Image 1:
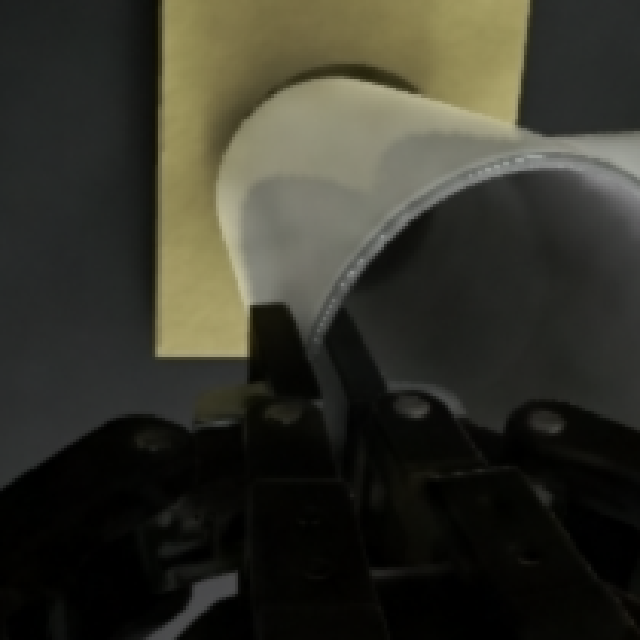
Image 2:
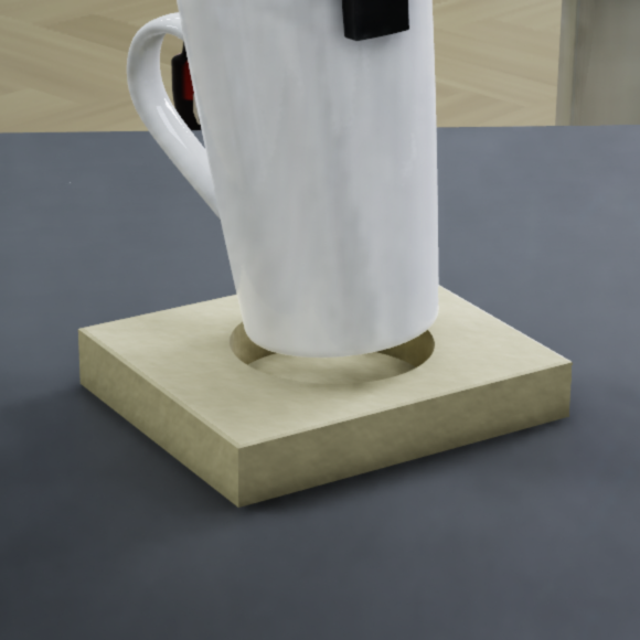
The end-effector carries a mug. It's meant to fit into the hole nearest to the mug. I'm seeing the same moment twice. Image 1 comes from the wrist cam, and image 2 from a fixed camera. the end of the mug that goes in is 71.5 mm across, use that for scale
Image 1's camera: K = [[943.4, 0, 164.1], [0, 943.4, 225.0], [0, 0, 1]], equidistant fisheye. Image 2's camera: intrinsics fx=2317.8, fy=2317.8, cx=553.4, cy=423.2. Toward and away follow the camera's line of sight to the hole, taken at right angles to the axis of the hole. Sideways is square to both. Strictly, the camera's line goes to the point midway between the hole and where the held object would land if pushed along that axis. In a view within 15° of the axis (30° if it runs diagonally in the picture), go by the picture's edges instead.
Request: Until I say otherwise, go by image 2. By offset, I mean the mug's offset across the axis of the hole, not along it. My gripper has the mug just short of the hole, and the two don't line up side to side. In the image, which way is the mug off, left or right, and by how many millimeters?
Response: Right, 3 mm

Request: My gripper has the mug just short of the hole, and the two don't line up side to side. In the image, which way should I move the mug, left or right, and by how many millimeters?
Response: Left, 3 mm

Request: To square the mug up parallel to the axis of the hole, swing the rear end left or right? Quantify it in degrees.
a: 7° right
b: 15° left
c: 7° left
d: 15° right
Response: a

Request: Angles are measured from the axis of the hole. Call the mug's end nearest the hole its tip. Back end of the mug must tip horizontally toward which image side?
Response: Right

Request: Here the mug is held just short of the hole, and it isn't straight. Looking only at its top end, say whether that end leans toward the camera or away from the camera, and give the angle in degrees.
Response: Away from the camera, 2°

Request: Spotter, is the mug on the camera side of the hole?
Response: Yes
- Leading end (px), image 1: [328, 189]
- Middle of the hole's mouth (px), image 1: [342, 178]
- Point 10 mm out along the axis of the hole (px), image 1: [348, 189]
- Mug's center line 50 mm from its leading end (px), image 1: [381, 243]
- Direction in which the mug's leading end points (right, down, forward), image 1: [-0.11, -0.31, 0.95]
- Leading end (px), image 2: [342, 322]
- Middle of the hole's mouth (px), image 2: [332, 341]
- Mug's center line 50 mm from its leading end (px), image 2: [327, 186]
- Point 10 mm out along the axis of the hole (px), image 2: [333, 315]
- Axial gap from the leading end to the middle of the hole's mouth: 10 mm
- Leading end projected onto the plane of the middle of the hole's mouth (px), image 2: [342, 347]
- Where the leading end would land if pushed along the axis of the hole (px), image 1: [322, 178]
